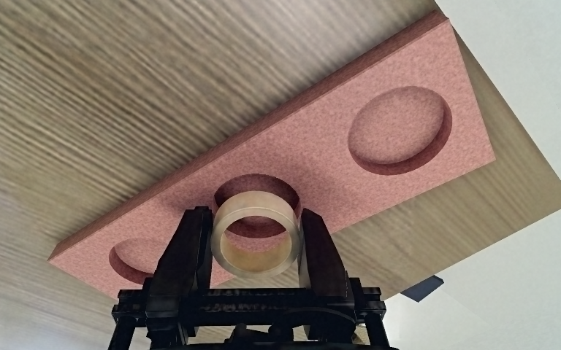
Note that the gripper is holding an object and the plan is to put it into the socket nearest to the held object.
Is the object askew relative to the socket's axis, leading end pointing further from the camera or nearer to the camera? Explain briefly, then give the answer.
Leading end at (256, 226)
10 mm back along its center line: (255, 238)
If it were straight, that would be at (255, 242)
The difference has a component of 2.9 px nearer to the camera
At about 1.44 px/mm, that's 2.9 / 1.44 = 2.0 mm
Its rear end leans asin(2.0 / 10) = 12° that way, so its leading end points further from the camera
Answer: Further

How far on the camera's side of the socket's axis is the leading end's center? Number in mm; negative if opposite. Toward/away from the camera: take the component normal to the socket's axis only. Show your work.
Leading end at (256, 226), socket at (256, 208)
Gap along the axis ≈ 9.4 mm
Pushed straight in, it lands at (256, 212)
Its miss has a component of 4.0 px further from the camera
Scale that way ≈ 1.42 px/mm
Offset = 4.0 / 1.42 = 2.8 mm
Answer: -2.8

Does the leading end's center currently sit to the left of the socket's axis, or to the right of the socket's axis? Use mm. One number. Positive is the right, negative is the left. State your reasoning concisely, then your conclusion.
Leading end at (256, 226), socket at (256, 208)
Gap along the axis ≈ 9.4 mm
Pushed straight in, it lands at (256, 212)
Its miss has a component of 0.2 px to the left
Scale that way ≈ 1.98 px/mm
Offset = 0.2 / 1.98 = 0.1 mm
Answer: -0.1
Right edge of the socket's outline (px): (301, 209)
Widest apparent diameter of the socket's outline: 89 px
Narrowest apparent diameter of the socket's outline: 64 px
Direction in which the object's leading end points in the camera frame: [-0.06, -0.45, 0.89]
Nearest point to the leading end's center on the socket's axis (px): (256, 222)
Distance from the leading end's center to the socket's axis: 2.8 mm
